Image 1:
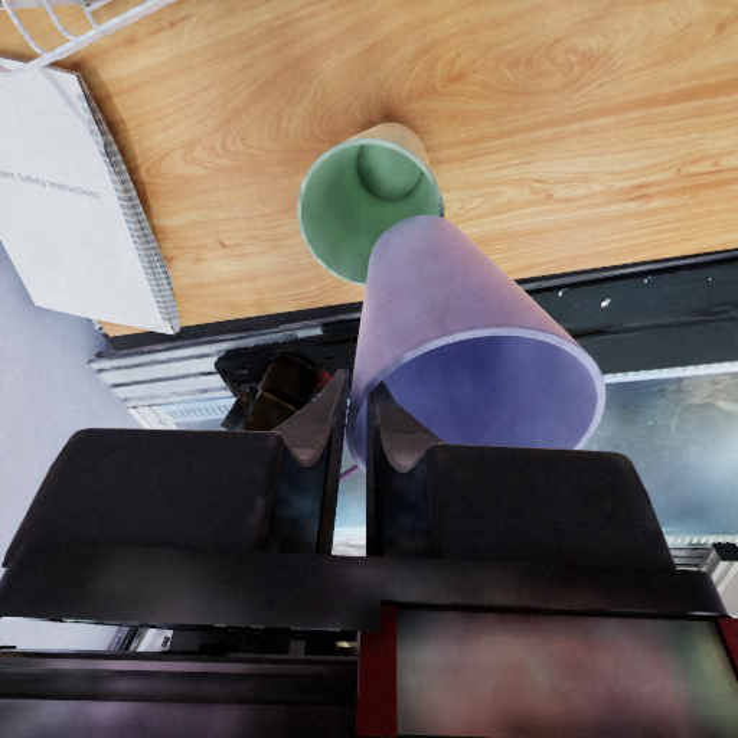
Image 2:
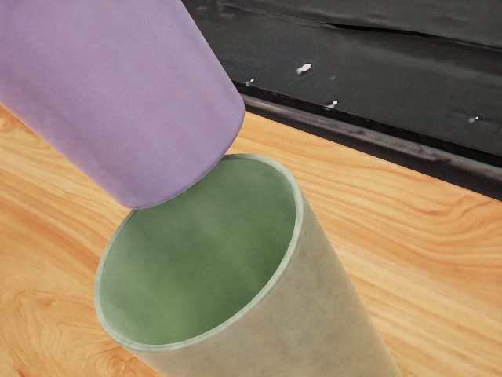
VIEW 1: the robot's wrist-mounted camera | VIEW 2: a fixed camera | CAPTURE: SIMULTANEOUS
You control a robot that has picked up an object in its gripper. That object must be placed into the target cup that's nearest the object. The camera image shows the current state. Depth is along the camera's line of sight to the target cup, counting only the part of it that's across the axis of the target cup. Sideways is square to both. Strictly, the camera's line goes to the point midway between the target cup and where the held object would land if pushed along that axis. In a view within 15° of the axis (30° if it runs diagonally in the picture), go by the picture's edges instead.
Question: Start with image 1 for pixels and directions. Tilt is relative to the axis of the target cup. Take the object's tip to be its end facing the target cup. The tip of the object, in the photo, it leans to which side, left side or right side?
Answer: left
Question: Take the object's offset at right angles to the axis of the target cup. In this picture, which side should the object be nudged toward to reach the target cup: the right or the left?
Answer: It should be nudged toward the left.
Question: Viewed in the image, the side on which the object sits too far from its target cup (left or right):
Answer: Right
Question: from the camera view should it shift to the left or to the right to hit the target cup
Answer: to the left
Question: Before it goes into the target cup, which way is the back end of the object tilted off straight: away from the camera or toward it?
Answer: The back end is tilted 3° toward the camera.
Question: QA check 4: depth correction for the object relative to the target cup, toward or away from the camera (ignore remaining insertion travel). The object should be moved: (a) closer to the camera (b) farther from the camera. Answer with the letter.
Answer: a
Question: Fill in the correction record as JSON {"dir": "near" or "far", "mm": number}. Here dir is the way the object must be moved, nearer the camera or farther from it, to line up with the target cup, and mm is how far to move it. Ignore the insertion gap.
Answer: {"dir": "near", "mm": 14.3}
